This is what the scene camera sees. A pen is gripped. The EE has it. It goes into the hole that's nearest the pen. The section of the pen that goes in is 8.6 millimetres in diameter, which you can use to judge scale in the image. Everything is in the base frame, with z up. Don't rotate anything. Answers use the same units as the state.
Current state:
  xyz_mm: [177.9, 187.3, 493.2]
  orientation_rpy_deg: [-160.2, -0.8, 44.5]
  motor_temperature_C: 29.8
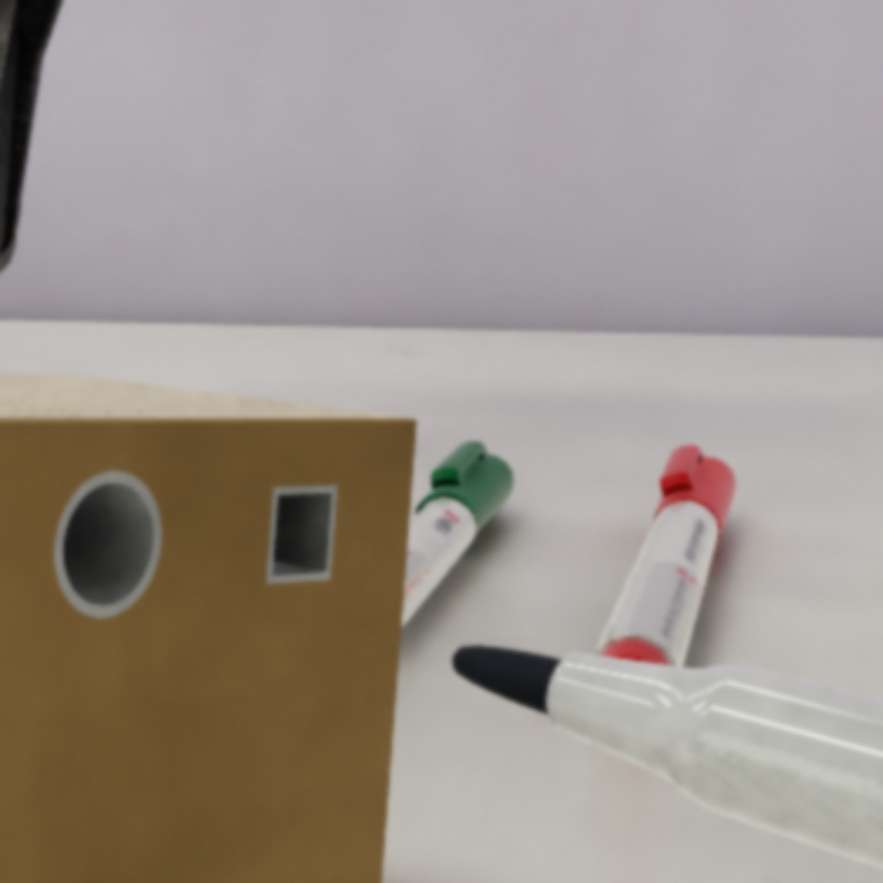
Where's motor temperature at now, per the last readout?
29.8 C
